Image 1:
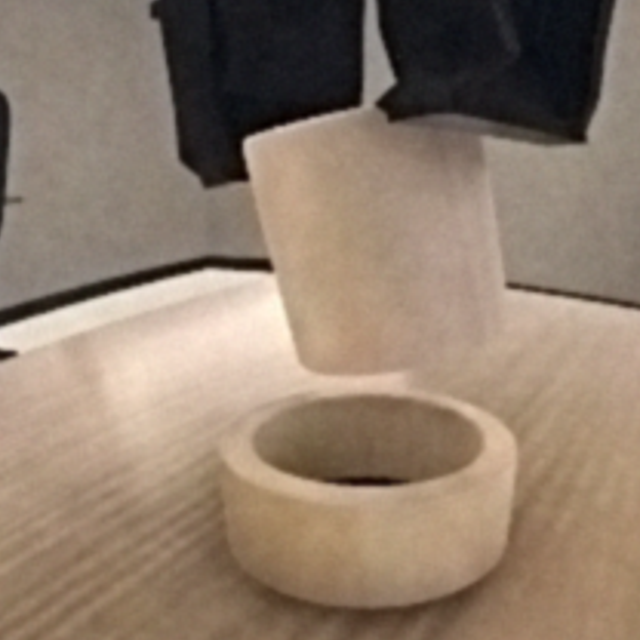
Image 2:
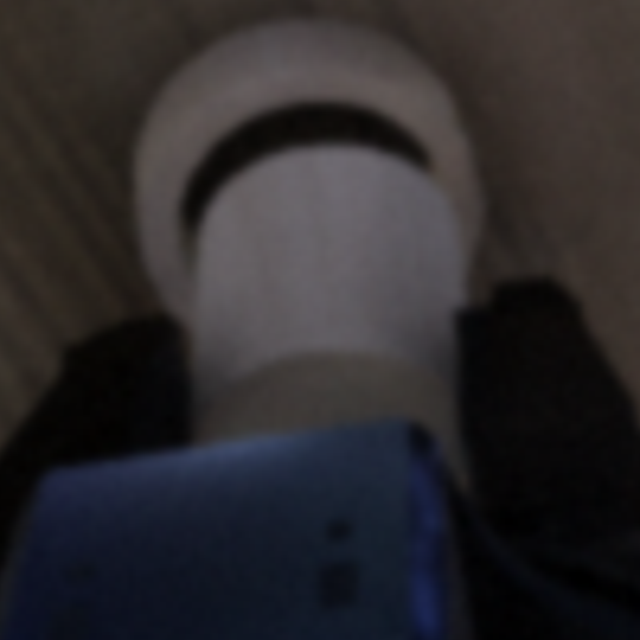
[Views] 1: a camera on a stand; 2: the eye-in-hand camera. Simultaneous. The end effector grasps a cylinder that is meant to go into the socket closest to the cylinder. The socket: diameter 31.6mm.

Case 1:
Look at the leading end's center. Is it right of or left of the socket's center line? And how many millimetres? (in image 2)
1.2 mm right
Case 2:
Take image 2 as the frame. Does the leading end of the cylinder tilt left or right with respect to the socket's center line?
Right
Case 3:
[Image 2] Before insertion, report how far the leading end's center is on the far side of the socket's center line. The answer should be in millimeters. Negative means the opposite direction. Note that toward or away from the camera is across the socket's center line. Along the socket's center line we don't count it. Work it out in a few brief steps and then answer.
Image 2: leading end at [330, 241], socket at [315, 224]
Image 1: leading end at [403, 332], socket at [368, 432]
Let g be the gap along the axis, d the offset away from image 2's camera, and s the offset to the right in image 2
s ≈ 1.2 mm
In image 2 it looks 2.2 mm out along the axis: 0.49 g + 0.87 d = 2.2
In image 1 it looks 13.5 mm out along the axis: 0.93 g - 0.28 d - 0.26 s = 13.5
Solving: g = 13.3 mm, d = -5.0 mm
=> -5.0
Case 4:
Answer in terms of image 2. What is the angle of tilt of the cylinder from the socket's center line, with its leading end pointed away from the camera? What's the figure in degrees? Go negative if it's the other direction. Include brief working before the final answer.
Leading end at [330, 241]
20 mm back along its center line: [334, 372]
If it were straight, that would be at [352, 336]
The difference has a component of 34.6 px away from the camera
At about 8.09 px/mm, that's 34.6 / 8.09 = 4.3 mm
Its back end leans asin(4.3 / 20) = 12° that way, so its leading end points toward the camera
=> -12
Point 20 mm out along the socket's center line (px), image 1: [372, 287]
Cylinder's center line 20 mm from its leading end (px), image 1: [372, 188]
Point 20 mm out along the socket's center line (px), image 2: [334, 311]
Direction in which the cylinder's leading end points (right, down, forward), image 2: [-0.13, -0.63, 0.77]
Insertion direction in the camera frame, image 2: [-0.23, -0.43, 0.87]
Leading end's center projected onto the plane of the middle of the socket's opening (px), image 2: [317, 186]
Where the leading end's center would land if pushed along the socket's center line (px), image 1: [399, 424]
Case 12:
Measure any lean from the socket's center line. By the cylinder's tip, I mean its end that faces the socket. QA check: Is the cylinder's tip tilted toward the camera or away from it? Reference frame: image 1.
The tip is tilted 4° away from the camera.
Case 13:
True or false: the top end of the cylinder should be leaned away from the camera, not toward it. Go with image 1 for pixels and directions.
True
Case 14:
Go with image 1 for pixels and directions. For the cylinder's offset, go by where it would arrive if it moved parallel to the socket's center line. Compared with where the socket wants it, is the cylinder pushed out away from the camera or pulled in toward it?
Pushed out
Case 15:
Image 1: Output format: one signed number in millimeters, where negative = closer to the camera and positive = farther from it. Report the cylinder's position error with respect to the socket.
2.9
